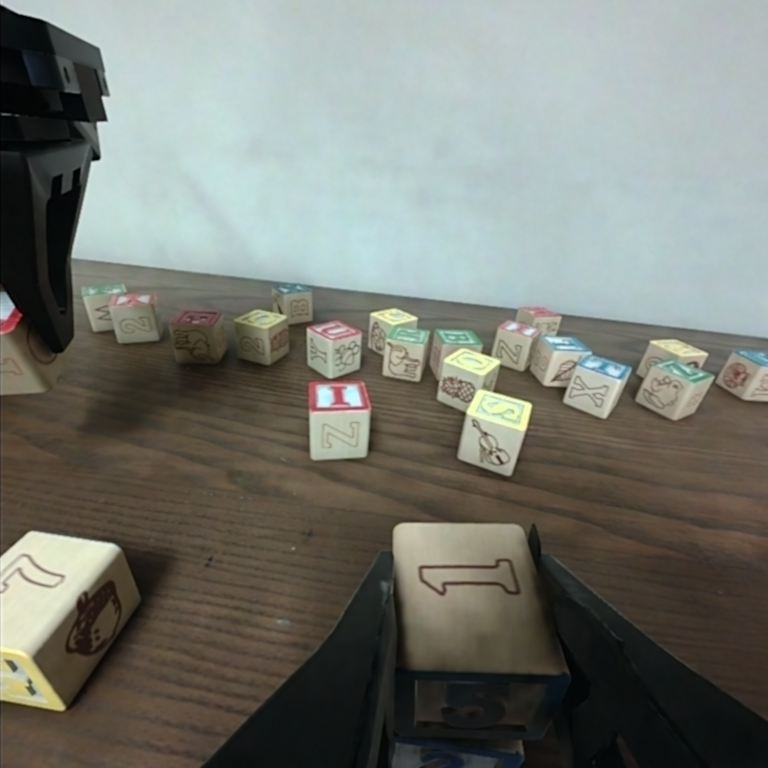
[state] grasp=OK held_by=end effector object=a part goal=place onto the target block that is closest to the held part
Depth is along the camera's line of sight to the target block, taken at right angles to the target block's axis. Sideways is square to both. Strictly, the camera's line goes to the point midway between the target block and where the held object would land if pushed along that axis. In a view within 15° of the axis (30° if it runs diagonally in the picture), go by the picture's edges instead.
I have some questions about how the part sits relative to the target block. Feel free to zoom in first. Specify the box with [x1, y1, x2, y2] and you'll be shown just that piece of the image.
[320, 488, 600, 768]
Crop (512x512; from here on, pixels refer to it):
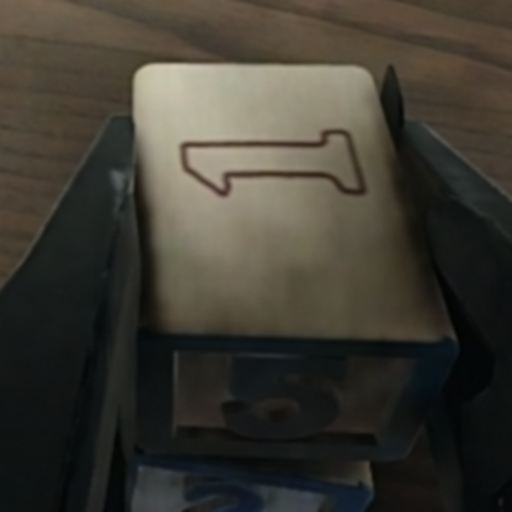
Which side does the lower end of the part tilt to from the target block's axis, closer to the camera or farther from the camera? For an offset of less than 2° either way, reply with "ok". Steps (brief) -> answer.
If it were straight, the part would be seen about 28° from end-on
It's seen about 24° from end-on
Its top leans 28 - 24 = 4° closer to the camera, so its lower end points farther from the camera
Final answer: farther
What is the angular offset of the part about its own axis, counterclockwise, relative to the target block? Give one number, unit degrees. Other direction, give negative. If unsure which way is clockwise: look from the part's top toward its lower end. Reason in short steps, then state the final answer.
Across its lower end, its midline runs from (139, 305) to (367, 311)
Matched to the target block, that would run from (139, 298) to (368, 319)
So it's rolled about 3° counterclockwise
Final answer: +3
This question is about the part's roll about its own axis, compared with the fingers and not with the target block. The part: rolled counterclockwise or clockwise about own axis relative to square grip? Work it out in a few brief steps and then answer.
Across its lower end, its midline runs from (139, 305) to (367, 311)
Square in the fingers, that would run from (139, 300) to (368, 316)
So it's rolled about 2° counterclockwise
Final answer: counterclockwise
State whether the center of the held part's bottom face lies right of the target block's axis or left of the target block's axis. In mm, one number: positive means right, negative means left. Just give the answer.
+0.6
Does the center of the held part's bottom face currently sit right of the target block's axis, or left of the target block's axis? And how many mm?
right, 0.6 mm
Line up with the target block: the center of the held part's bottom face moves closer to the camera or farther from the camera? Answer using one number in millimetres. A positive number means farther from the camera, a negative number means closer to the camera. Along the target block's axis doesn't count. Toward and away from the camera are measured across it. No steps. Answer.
-0.3
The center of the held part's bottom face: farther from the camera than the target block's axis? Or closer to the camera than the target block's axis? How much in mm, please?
farther, 0.3 mm
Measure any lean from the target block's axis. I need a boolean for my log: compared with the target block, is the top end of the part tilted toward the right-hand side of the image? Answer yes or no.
no
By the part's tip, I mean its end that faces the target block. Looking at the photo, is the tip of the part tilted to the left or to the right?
To the right.
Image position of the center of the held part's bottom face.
(252, 308)
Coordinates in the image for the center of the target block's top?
(242, 322)
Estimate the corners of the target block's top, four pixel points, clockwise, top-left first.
(143, 197), (329, 224), (375, 492), (127, 452)
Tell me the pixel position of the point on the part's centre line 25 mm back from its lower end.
(267, 202)
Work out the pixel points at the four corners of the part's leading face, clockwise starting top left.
(140, 192), (339, 196), (403, 464), (137, 454)
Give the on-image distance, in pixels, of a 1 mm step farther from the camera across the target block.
7.7
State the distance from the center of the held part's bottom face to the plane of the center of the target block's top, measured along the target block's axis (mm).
3.7 mm
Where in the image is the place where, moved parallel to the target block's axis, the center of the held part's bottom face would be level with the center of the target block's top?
(247, 322)
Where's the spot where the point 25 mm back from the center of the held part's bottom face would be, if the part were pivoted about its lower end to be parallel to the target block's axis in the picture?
(291, 194)
